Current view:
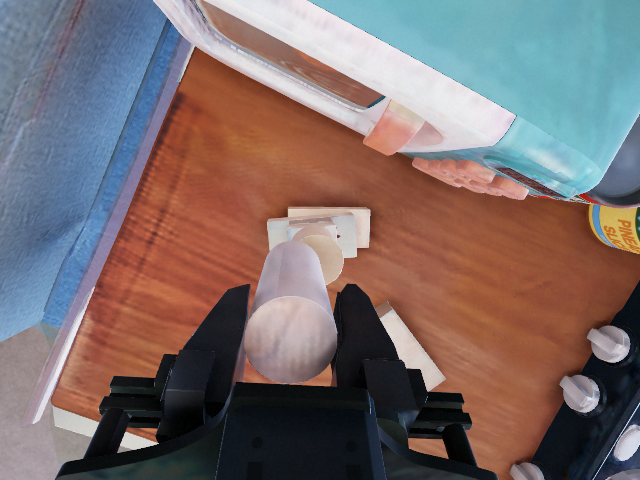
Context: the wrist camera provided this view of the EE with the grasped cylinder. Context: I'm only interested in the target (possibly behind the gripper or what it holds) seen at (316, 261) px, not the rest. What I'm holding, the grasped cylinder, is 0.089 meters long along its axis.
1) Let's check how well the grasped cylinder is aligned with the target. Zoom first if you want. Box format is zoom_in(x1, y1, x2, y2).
zoom_in(180, 210, 360, 390)
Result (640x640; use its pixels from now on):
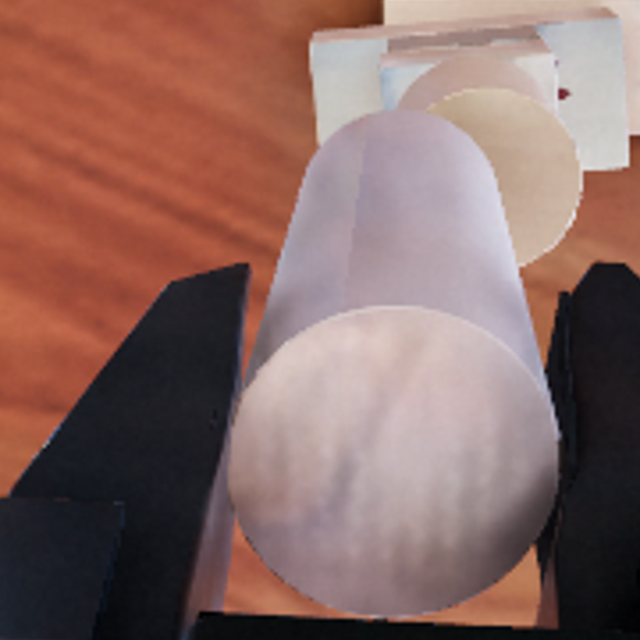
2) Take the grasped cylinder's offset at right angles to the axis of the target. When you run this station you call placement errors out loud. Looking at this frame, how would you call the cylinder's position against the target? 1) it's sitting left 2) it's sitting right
1
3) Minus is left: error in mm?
-14 mm
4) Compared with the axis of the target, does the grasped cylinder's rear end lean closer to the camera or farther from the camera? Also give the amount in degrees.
Closer, 1°
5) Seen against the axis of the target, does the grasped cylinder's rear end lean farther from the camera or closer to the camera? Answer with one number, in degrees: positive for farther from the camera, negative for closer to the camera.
-1
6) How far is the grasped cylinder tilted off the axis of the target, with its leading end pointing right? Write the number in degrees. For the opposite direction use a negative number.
1
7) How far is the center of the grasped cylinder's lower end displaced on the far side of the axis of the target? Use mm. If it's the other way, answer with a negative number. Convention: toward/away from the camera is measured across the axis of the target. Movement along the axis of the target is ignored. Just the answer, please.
0
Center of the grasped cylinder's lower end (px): (399, 205)
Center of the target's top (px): (487, 182)
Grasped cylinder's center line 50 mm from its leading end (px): (397, 318)
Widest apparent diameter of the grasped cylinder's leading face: 199 px
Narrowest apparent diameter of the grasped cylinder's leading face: 190 px
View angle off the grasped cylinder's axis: 15°
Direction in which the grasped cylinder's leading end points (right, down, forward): [-0.06, -0.19, 0.98]
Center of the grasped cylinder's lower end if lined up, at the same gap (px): (488, 188)
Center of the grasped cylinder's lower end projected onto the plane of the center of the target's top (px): (399, 199)
